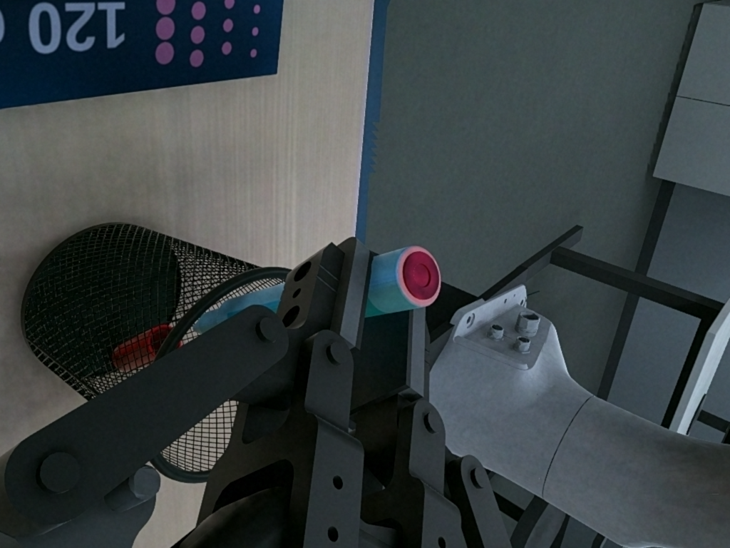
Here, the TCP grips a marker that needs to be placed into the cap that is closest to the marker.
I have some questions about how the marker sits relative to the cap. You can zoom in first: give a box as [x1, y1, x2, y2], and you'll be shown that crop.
[130, 270, 250, 390]
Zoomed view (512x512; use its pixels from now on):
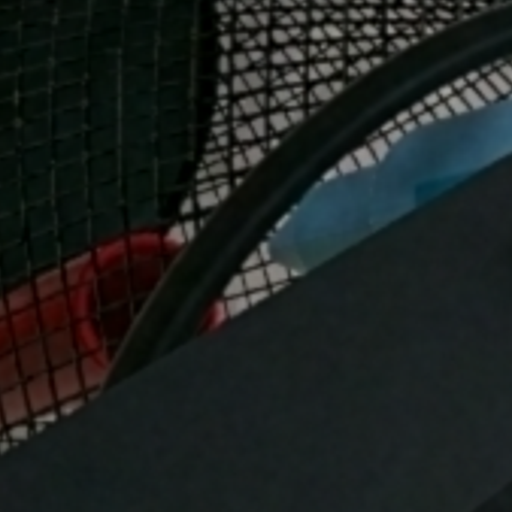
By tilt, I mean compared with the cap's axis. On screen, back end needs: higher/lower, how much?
Higher, 4°
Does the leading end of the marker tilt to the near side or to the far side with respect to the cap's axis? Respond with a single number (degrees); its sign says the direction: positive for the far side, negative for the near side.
+6
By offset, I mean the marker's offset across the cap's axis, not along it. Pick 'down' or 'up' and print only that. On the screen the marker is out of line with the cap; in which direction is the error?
up
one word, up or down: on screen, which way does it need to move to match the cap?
down
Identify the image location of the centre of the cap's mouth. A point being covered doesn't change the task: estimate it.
(151, 308)
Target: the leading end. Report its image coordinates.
(280, 249)
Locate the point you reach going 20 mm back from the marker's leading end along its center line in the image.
(372, 227)
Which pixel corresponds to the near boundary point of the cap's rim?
(92, 331)
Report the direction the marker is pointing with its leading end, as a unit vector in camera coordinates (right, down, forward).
[-0.64, 0.17, 0.75]
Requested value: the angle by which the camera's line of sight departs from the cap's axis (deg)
28°
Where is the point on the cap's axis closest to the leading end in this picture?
(281, 257)
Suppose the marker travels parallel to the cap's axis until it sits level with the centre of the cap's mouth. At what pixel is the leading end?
(150, 300)
